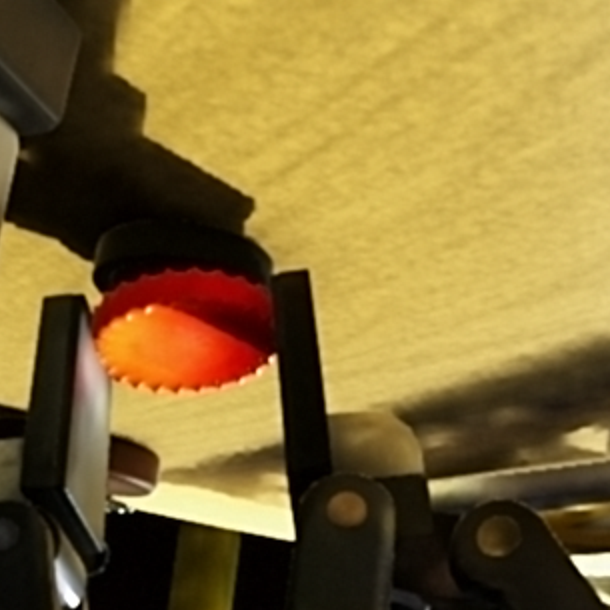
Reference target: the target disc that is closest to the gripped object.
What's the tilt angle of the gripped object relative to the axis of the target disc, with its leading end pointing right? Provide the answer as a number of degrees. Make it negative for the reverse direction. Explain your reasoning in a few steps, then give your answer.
Leading end at (184, 319)
10 mm back along its center line: (186, 371)
If it were straight, that would be at (176, 375)
The difference has a component of 9.5 px right
At about 6.08 px/mm, that's 9.5 / 6.08 = 1.6 mm
Its back end leans asin(1.6 / 10) = 9° that way, so its leading end points left
=> -9
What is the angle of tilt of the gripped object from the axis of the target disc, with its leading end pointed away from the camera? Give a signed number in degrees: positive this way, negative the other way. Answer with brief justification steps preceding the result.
If it were straight, the gripped object would be seen about 70° from end-on
It's seen about 59° from end-on
Its back end leans 70 - 59 = 11° closer to the camera, so its leading end points farther from the camera
=> +11
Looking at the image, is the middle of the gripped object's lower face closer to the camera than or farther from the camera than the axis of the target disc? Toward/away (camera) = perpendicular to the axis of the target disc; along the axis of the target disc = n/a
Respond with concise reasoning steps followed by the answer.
Leading end at (184, 319), target disc at (181, 293)
Gap along the axis ≈ 6.2 mm
Pushed straight on, it lands at (189, 285)
Its miss has a component of 8.9 px closer to the camera
Scale that way ≈ 2.11 px/mm
Offset = 8.9 / 2.11 = 4.2 mm
=> closer
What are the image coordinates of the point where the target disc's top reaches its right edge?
(271, 306)
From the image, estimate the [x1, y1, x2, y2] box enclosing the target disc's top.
[92, 255, 272, 325]
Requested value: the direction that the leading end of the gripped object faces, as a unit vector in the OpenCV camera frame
[0.01, -0.81, 0.58]
